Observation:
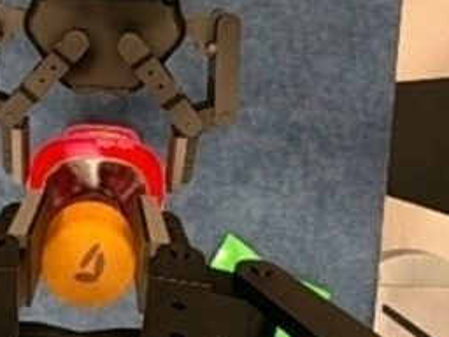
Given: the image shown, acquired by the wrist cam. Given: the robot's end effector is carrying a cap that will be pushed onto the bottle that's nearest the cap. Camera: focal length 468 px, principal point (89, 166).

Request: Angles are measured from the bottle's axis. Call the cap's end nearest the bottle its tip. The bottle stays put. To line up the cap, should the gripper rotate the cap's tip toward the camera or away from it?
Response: Rotate the tip 8° away from the camera.
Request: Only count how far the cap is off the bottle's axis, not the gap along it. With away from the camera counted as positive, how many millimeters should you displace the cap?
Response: -2 mm
